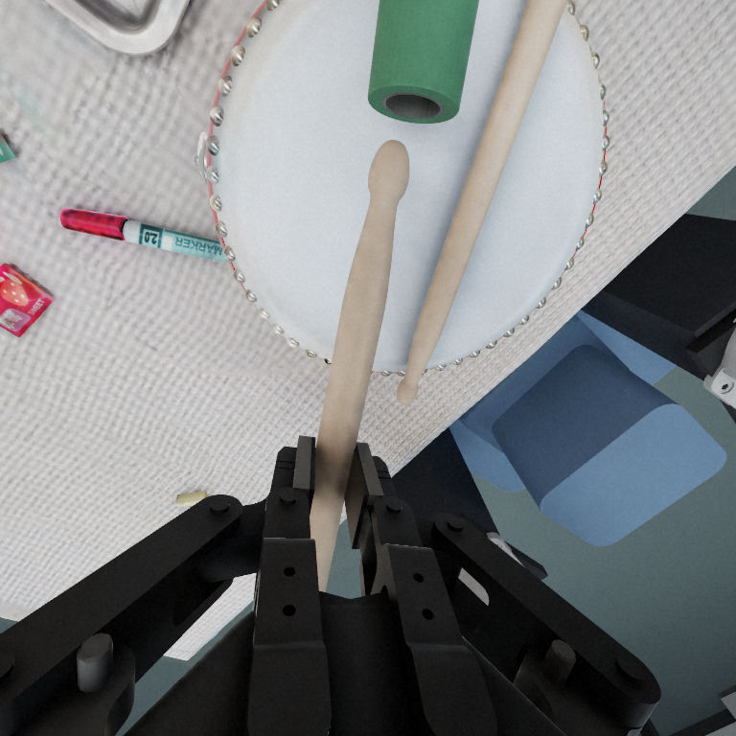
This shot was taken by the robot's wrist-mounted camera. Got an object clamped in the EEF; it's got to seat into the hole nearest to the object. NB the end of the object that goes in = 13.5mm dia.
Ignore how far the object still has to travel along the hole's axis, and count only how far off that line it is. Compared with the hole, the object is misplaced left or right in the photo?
Left
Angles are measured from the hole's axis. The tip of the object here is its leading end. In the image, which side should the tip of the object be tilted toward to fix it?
Left
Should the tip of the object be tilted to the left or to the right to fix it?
The tip should be tilted to the left.
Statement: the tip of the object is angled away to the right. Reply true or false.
true
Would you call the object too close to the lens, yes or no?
Yes
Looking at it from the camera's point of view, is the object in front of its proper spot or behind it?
front
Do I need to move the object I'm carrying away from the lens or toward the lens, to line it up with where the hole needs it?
I need to move it away from the lens.
